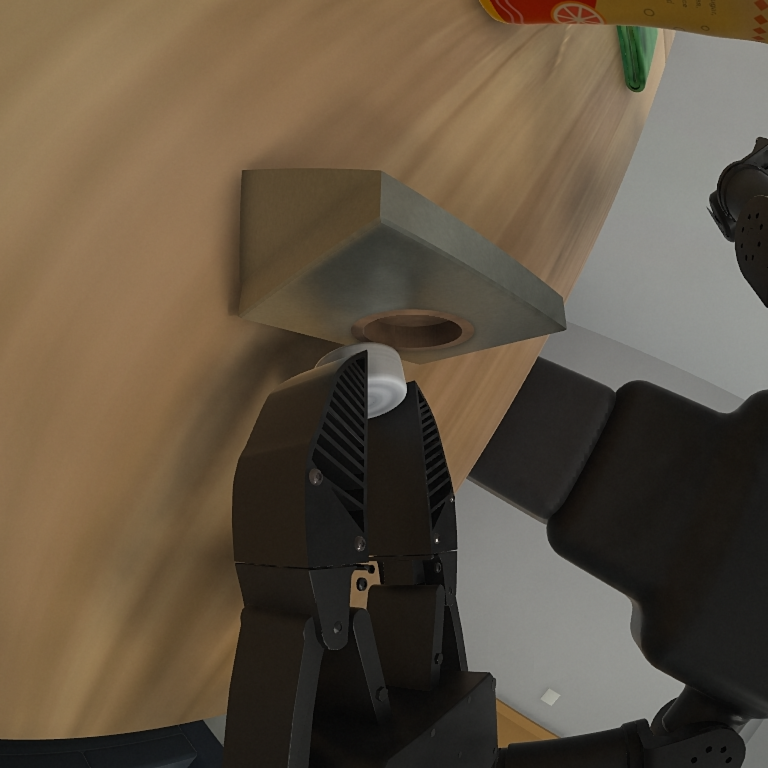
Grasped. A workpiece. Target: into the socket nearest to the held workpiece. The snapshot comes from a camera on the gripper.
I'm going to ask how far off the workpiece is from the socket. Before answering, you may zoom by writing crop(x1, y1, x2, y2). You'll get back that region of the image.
crop(280, 230, 580, 530)
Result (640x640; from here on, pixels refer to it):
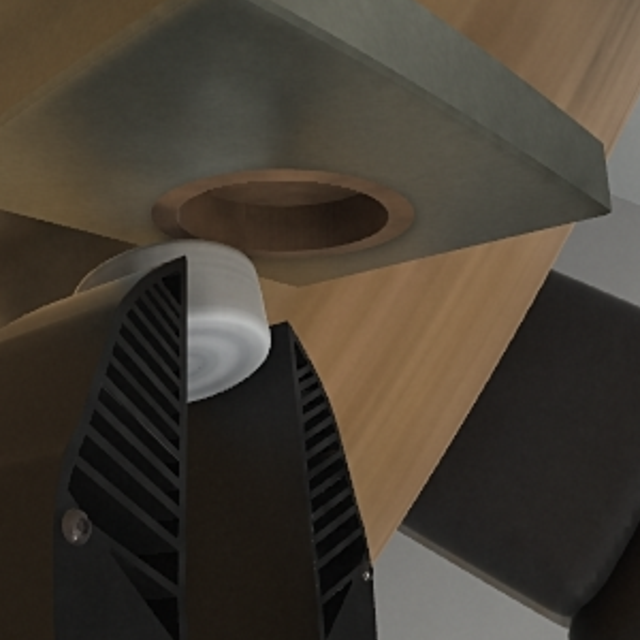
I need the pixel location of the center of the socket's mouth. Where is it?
(282, 219)
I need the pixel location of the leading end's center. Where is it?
(164, 295)
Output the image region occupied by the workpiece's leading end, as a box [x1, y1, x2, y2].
[71, 238, 256, 343]
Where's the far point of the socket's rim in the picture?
(275, 251)
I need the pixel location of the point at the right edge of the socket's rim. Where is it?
(386, 223)
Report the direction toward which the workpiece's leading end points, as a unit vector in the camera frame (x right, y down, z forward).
[-0.22, -0.85, 0.48]
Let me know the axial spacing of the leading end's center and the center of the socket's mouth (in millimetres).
8.3 mm
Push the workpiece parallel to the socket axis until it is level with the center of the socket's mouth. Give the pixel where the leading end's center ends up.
(166, 247)
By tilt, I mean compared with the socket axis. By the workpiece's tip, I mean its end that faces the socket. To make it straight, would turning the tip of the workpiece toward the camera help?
Yes
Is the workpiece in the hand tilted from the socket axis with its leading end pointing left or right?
left
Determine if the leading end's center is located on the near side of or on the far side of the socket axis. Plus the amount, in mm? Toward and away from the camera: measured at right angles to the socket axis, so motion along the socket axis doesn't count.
far side, 15.4 mm
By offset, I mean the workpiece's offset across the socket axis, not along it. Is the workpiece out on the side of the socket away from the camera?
Yes
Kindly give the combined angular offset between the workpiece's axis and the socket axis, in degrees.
22°
